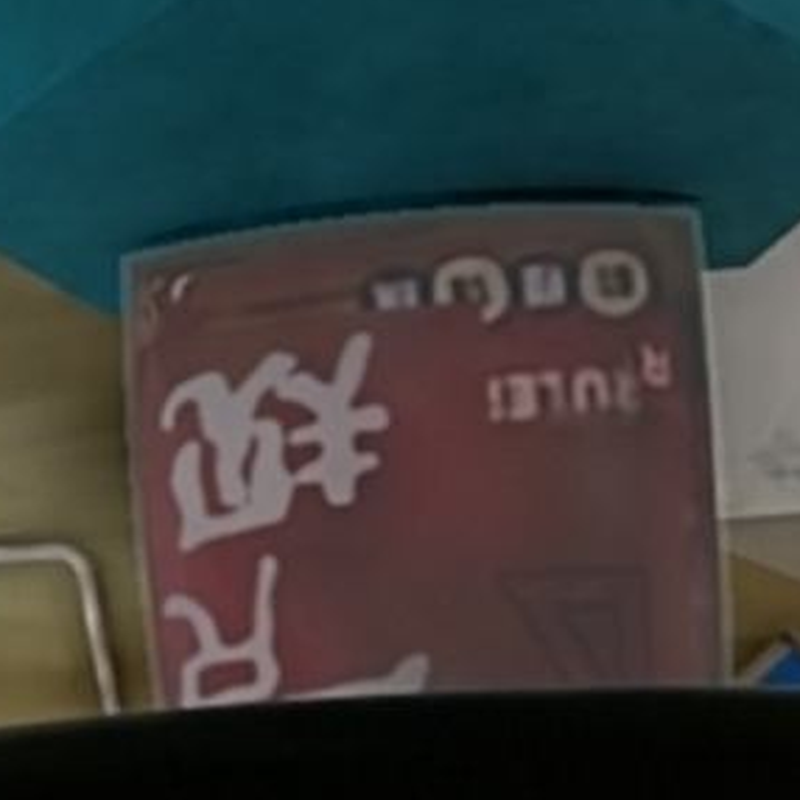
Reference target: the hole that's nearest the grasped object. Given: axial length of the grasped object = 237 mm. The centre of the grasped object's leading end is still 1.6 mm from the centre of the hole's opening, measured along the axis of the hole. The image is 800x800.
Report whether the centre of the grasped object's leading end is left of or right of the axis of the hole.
Left

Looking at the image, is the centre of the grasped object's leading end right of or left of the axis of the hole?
Left

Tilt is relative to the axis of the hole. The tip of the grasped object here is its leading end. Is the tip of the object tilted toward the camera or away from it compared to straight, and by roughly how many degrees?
Away from the camera, 3°

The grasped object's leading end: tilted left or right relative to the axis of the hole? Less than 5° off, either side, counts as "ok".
ok

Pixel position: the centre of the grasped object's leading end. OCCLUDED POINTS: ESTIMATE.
(406, 208)

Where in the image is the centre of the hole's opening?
(416, 198)

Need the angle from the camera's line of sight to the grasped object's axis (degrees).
65

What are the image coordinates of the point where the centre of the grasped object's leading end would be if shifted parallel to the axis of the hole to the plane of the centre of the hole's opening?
(405, 199)

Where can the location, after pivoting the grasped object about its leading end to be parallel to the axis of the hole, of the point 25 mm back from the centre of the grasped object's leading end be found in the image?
(418, 367)
